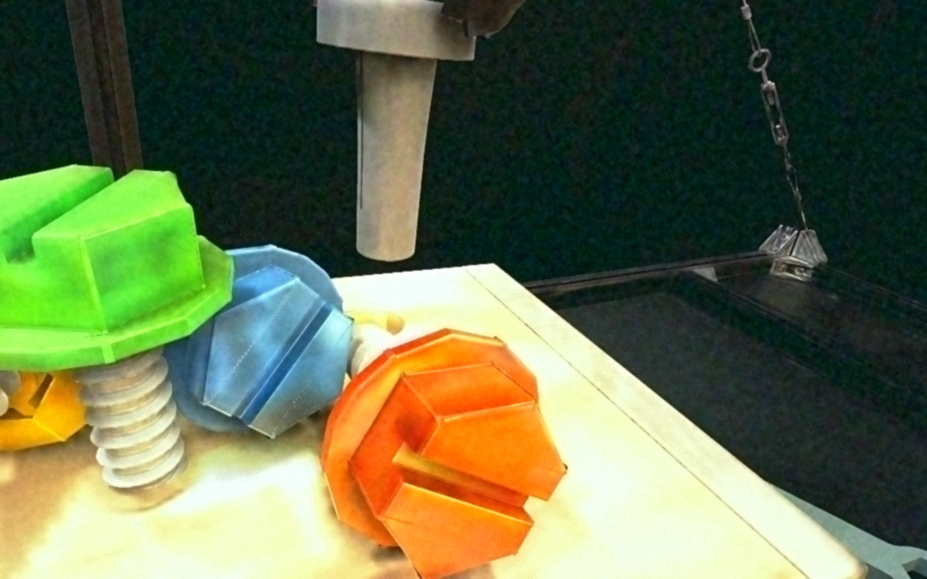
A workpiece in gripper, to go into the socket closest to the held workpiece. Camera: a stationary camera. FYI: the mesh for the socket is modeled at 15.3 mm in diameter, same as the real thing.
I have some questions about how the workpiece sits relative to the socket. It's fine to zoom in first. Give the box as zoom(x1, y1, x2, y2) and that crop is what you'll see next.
zoom(190, 60, 630, 500)
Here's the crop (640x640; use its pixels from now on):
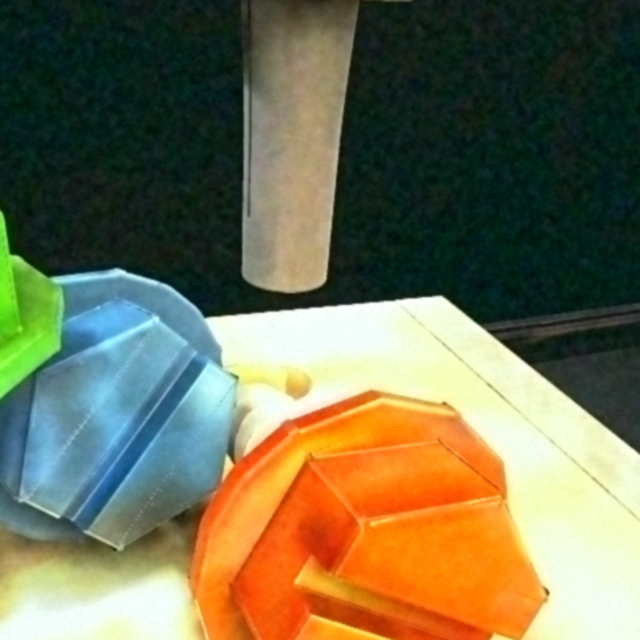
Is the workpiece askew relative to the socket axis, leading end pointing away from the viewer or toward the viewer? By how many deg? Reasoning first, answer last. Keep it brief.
If it were straight, the workpiece would be seen about 68° from end-on
It's seen about 69° from end-on
Its tail end leans 69 - 68 = 1° away from the viewer, so its leading end points toward the viewer
Answer: 1° toward
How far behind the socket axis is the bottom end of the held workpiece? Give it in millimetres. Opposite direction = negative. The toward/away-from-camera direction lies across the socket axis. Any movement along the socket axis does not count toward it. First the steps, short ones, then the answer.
Leading end at (284, 277), socket at (268, 382)
Gap along the axis ≈ 19.4 mm
Pushed straight in, it lands at (278, 378)
Its miss has a component of 4.2 px away from the viewer
Scale that way ≈ 2.74 px/mm
Offset = 4.2 / 2.74 = 1.5 mm
Answer: +1.5
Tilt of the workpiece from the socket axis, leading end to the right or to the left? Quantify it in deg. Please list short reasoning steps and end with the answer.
Leading end at (284, 277)
30 mm back along its center line: (294, 94)
If it were straight, that would be at (294, 95)
The difference has a component of 0.1 px to the left
At about 6.62 px/mm, that's 0.1 / 6.62 = 0.0 mm
Its tail end leans asin(0.0 / 30) = 0° that way
Answer: 0°
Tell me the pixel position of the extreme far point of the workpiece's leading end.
(284, 262)
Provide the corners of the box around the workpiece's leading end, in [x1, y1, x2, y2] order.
[241, 262, 326, 293]
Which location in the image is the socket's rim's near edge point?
(266, 404)
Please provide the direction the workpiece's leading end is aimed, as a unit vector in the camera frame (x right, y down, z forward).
[-0.11, 0.90, 0.42]
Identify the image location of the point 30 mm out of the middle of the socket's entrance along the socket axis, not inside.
(276, 219)
